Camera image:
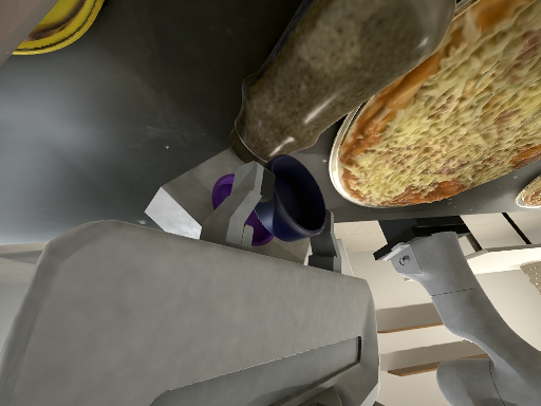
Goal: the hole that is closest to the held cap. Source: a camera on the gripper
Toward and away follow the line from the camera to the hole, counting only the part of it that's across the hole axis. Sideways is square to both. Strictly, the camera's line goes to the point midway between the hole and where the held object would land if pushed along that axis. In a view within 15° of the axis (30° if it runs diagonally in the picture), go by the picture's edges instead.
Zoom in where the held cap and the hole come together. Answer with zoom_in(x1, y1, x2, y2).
zoom_in(190, 110, 400, 320)
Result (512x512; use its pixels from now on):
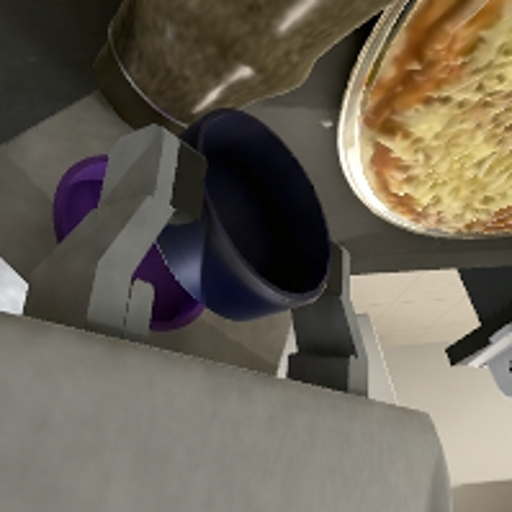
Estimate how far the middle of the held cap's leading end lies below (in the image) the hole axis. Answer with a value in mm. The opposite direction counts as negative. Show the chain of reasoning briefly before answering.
Leading end at [217, 228], hole at [142, 237]
Gap along the axis ≈ 32.8 mm
Pushed straight in, it lands at [150, 274]
Its miss has a component of 34.5 px down in the image
Scale that way ≈ 2.98 px/mm
Offset = 34.5 / 2.98 = 11.6 mm
So: 11.6
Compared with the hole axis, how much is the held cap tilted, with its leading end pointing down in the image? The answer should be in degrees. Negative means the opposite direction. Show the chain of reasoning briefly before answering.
Leading end at [217, 228]
20 mm back along its center line: [271, 199]
If it were straight, that would be at [268, 193]
The difference has a component of 6.5 px down in the image
At about 3.75 px/mm, that's 6.5 / 3.75 = 1.7 mm
Its rear end leans asin(1.7 / 20) = 5° that way, so its leading end points up in the image
So: -5
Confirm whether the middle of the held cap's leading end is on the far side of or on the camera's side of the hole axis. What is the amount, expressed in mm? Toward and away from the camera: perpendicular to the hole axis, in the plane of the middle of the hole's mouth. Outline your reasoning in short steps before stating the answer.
Leading end at [217, 228], hole at [142, 237]
Gap along the axis ≈ 32.8 mm
Pushed straight in, it lands at [150, 274]
Its miss has a component of 15.0 px towards the camera
Scale that way ≈ 2.06 px/mm
Offset = 15.0 / 2.06 = 7.3 mm
So: Camera's side, 7.3 mm
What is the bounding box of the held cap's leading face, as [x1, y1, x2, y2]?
[142, 143, 278, 322]
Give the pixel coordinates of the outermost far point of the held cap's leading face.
[256, 197]
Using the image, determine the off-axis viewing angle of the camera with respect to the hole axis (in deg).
48°
